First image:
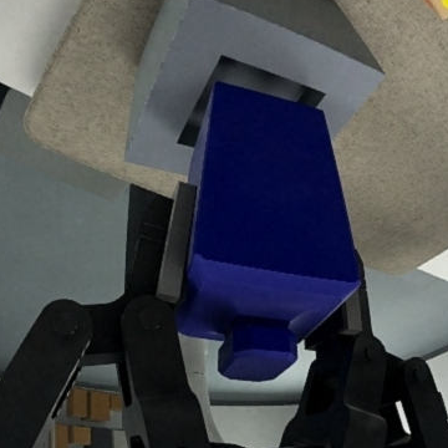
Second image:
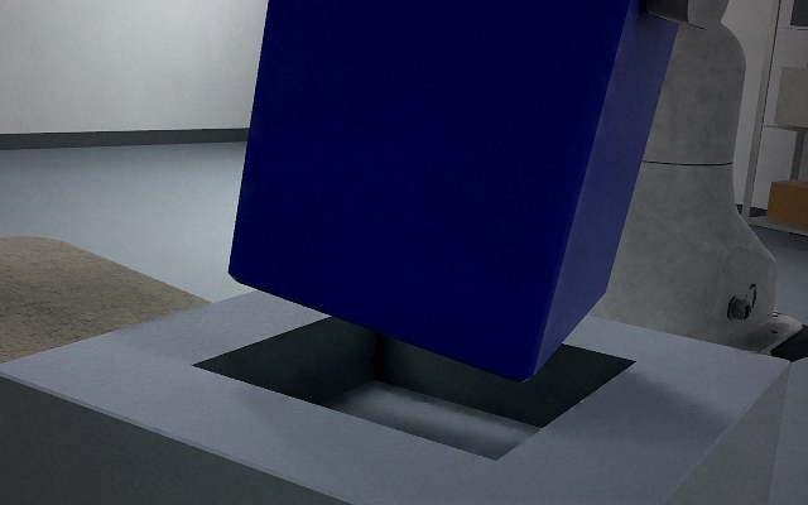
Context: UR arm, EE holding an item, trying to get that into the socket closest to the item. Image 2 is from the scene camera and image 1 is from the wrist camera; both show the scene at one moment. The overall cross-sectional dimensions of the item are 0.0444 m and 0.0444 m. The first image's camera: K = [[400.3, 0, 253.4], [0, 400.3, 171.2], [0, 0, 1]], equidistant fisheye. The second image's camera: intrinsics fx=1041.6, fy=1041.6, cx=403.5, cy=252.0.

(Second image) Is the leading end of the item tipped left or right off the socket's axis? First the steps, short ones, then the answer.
Leading end at [430, 287]
30 mm back along its center line: [472, 90]
If it were straight, that would be at [446, 84]
The difference has a component of 27.0 px right
At about 7.1 px/mm, that's 27.0 / 7.1 = 3.8 mm
Its tail end leans asin(3.8 / 30) = 7° that way, so its leading end points left
So: Left

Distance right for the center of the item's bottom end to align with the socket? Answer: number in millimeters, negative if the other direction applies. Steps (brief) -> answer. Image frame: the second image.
Leading end at [430, 287], socket at [425, 363]
Gap along the axis ≈ 11.8 mm
Pushed straight in, it lands at [424, 362]
Its miss has a component of 1.2 px left
Scale that way ≈ 6.62 px/mm
Offset = 1.2 / 6.62 = 0.2 mm
So: 0.2

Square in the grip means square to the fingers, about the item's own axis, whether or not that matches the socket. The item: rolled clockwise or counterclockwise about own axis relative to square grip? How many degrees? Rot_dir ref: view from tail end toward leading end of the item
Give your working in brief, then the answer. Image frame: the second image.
Across its leading end, its midline runs from [300, 244] to [572, 335]
Square in the fingers, that would run from [307, 241] to [567, 340]
So it's rolled about 6° counterclockwise
So: 6° counterclockwise

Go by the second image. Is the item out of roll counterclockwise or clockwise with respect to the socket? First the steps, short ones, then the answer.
Across its leading end, its midline runs from [300, 244] to [572, 335]
Matched to the socket, that would run from [312, 240] to [563, 342]
So it's rolled about 9° counterclockwise
So: Counterclockwise

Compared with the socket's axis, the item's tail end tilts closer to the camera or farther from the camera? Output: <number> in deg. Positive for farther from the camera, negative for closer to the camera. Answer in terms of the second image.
-6

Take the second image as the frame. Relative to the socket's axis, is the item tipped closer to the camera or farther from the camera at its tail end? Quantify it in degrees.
6° closer
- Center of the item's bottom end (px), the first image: [253, 137]
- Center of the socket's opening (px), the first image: [249, 118]
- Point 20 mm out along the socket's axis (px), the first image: [256, 151]
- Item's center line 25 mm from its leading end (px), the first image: [254, 180]
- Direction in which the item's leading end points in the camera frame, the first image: [-0.01, -0.69, 0.73]
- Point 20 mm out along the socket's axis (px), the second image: [435, 234]
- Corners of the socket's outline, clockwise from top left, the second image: [188, 365], [378, 299], [638, 361], [497, 461]
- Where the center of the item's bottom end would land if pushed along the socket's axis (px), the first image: [250, 118]
